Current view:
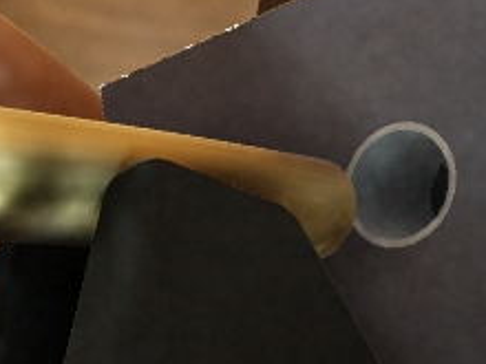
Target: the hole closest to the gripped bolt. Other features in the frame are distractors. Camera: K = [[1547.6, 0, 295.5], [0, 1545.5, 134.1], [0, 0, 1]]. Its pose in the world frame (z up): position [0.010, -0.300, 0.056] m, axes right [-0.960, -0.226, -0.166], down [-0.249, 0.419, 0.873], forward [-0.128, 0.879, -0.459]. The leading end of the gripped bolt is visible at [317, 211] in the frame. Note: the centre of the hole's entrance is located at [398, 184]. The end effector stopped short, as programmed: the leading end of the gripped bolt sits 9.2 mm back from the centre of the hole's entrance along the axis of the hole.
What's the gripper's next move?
Swing the gripped bolt's tail end 4° farther from the camera, pivoting on its leading end. Move the gripped bolt 2.6 mm up in the image. Then push it straight in.
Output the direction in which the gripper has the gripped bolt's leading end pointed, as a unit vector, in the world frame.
[-0.71, 0.60, -0.37]
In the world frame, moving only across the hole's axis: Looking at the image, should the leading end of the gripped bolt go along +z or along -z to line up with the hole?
-z
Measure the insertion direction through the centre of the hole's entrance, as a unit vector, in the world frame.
[-0.75, 0.54, -0.38]
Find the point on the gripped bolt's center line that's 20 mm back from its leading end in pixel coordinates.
[133, 191]
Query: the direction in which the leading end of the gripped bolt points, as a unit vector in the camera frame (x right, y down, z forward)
[0.60, 0.10, 0.79]
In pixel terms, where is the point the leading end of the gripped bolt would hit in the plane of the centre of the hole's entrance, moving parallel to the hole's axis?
[393, 216]
